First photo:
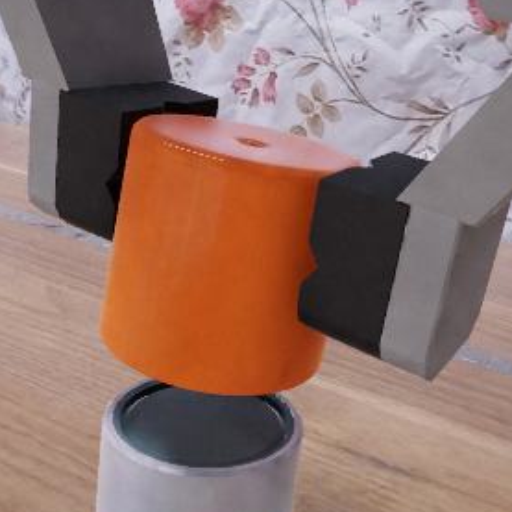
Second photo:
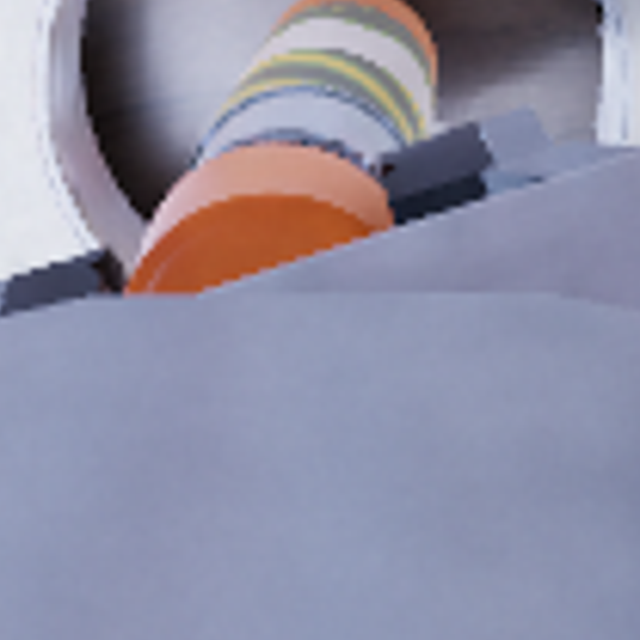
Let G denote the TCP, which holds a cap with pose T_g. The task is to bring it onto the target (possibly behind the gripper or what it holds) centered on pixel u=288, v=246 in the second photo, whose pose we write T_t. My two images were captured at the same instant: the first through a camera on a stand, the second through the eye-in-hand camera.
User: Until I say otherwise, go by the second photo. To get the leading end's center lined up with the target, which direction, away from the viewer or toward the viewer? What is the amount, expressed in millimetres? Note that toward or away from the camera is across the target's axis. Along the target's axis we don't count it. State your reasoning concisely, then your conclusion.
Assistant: The second photo: leading end at [278, 277], target at [288, 246]
The first photo: leading end at [213, 336], target at [206, 415]
Let g be the gap along the axis, d the offset away from the second photo's camera, and s the offset to the right in the second photo
s ≈ 0.1 mm
In the second photo it looks 3.1 mm out along the axis: 0.29 g + 0.96 d = 3.1
In the first photo it looks 9.0 mm out along the axis: 0.87 g - 0.15 d - 0.47 s = 9.0
Solving: g = 10.4 mm, d = 0.1 mm
So: Toward, 0.1 mm

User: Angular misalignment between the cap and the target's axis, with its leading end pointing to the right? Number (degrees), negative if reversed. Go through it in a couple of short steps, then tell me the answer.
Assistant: Leading end at [278, 277]
10 mm back along its center line: [275, 304]
If it were straight, that would be at [267, 309]
The difference has a component of 6.4 px to the right
At about 10.98 px/mm, that's 6.4 / 10.98 = 0.6 mm
Its rear end leans asin(0.6 / 10) = 3° that way, so its leading end points to the left
So: -3

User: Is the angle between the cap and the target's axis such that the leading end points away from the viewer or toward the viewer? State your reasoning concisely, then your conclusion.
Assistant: If it were straight, the cap would be seen about 18° from end-on
It's seen about 14° from end-on
Its rear end leans 18 - 14 = 4° toward the viewer, so its leading end points away from the viewer
So: Away
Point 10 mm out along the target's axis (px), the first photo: [213, 339]
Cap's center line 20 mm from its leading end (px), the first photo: [245, 177]
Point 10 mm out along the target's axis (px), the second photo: [278, 275]
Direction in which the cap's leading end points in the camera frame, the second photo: [0.03, -0.30, 0.95]
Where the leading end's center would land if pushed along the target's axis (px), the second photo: [288, 247]
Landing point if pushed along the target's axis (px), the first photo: [205, 415]

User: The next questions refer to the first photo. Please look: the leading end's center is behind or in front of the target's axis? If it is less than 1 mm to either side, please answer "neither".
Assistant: neither
